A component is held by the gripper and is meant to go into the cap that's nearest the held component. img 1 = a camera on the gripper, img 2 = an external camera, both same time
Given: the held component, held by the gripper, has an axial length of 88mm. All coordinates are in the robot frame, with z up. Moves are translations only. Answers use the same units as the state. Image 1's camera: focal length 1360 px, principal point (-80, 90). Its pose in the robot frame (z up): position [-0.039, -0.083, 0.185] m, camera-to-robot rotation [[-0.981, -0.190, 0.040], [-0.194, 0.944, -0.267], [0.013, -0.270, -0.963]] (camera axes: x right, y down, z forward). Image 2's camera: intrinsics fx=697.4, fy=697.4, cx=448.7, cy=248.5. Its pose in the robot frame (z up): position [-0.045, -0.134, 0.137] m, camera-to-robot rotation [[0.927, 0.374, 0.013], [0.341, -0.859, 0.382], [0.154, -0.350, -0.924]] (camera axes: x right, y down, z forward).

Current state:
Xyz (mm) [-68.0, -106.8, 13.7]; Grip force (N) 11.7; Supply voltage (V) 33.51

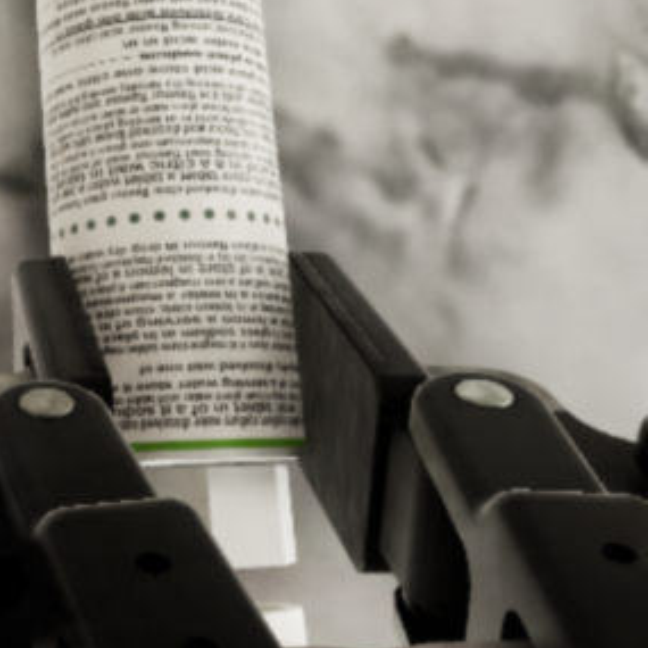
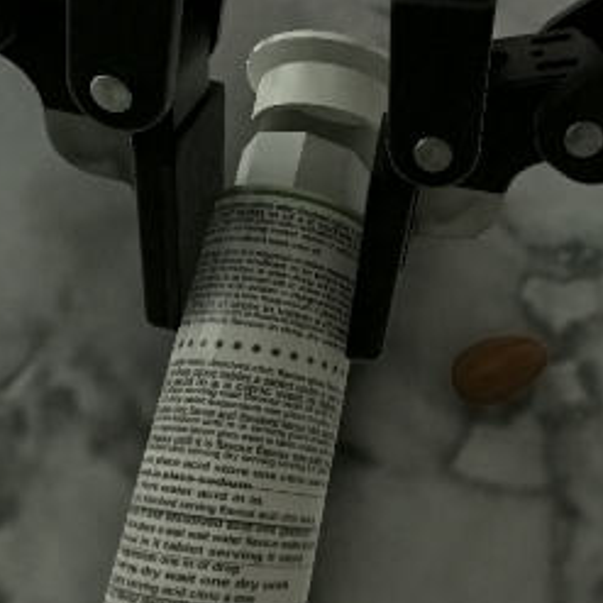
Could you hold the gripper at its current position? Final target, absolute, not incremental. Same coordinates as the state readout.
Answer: [-68.0, -106.8, 13.7]

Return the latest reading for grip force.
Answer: 11.7 N
